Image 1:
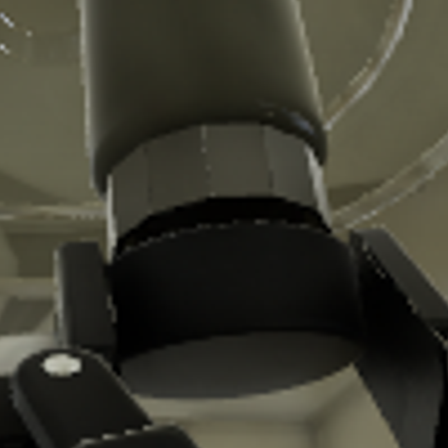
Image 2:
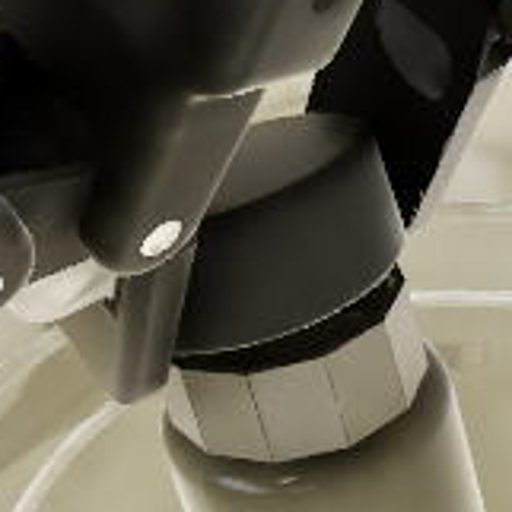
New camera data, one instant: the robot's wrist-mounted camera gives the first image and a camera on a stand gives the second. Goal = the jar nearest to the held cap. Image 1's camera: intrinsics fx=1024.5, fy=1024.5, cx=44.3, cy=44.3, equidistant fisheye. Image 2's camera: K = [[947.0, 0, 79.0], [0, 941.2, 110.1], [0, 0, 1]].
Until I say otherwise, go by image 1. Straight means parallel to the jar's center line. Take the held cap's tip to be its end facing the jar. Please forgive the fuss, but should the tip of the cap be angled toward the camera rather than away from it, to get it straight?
No
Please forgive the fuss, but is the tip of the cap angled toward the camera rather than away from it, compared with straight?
Yes
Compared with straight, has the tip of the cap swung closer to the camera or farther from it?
closer
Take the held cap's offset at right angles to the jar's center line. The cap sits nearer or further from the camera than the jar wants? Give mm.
Further, 2 mm.
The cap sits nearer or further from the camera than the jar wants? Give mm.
Further, 2 mm.
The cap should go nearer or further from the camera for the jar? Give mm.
Nearer, 2 mm.
